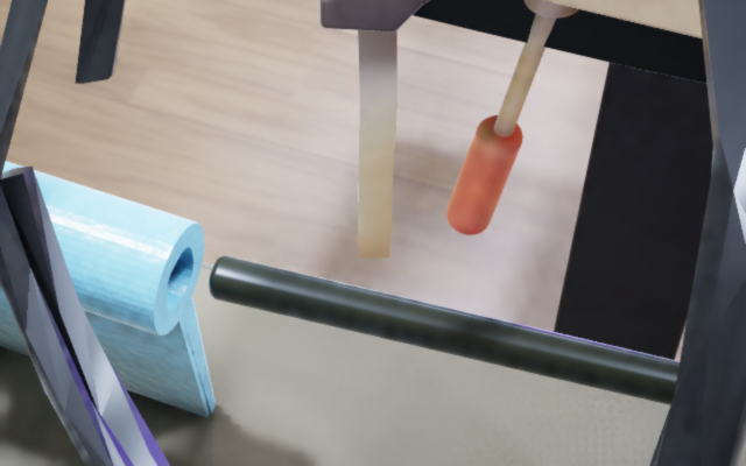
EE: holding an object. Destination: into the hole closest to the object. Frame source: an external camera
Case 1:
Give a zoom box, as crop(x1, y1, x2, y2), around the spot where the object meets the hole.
crop(110, 120, 380, 390)
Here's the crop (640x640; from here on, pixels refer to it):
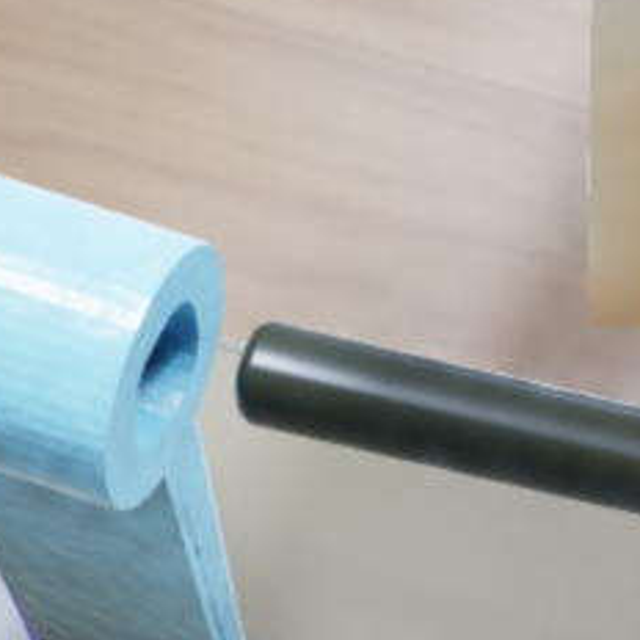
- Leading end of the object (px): (244, 369)
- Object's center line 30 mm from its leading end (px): (607, 453)
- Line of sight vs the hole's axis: 72.3°
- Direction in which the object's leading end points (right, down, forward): [-0.97, -0.22, 0.14]
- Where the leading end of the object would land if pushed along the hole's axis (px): (163, 342)
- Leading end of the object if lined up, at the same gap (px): (246, 403)
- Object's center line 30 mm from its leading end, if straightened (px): (595, 483)
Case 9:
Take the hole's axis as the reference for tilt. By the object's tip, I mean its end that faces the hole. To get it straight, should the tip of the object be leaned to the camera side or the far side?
Lean it 3.2° to the far side.
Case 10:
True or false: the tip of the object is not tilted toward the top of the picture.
True
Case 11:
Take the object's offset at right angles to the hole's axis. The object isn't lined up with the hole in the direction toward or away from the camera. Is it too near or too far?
Too near
